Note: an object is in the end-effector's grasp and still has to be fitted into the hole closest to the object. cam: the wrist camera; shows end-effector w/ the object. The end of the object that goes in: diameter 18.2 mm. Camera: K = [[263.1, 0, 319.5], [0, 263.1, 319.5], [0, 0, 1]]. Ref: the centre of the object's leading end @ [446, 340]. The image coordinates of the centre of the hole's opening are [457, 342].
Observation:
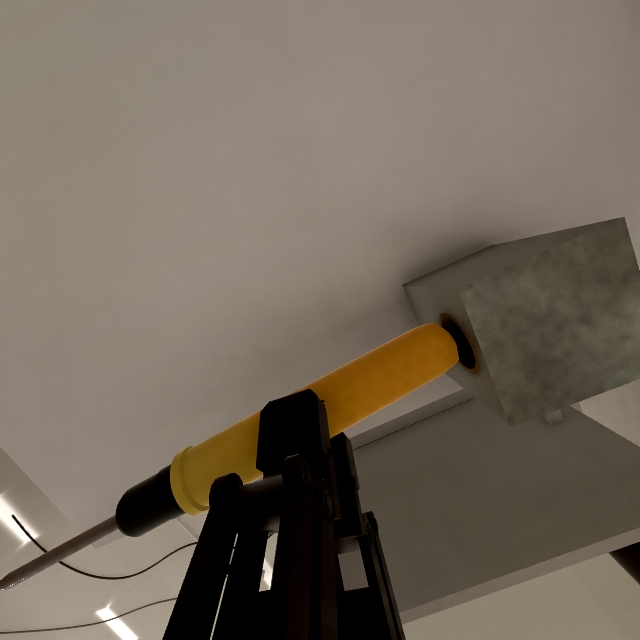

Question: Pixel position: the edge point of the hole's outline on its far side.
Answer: [449, 345]
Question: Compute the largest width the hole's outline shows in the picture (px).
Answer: 59 px
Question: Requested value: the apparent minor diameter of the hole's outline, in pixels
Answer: 19 px
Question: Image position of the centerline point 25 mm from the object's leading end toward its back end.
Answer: [384, 374]
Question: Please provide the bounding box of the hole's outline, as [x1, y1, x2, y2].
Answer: [441, 317, 475, 369]
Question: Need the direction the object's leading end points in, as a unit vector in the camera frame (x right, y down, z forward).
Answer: [0.88, -0.47, 0.04]
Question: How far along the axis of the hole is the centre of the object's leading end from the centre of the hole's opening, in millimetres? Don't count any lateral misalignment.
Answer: 3.3 mm
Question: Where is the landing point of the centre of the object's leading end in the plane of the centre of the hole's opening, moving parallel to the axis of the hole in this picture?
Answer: [455, 336]
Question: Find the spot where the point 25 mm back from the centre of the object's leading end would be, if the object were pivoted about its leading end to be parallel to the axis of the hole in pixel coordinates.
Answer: [380, 367]
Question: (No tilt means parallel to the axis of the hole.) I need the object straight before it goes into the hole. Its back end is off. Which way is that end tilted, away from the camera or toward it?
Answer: Toward the camera.
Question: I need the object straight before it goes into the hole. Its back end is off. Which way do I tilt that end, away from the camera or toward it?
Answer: Away from the camera.
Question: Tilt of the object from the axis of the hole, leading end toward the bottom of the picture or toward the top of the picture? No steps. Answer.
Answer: Up
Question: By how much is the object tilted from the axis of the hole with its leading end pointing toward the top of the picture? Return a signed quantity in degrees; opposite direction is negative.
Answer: 6
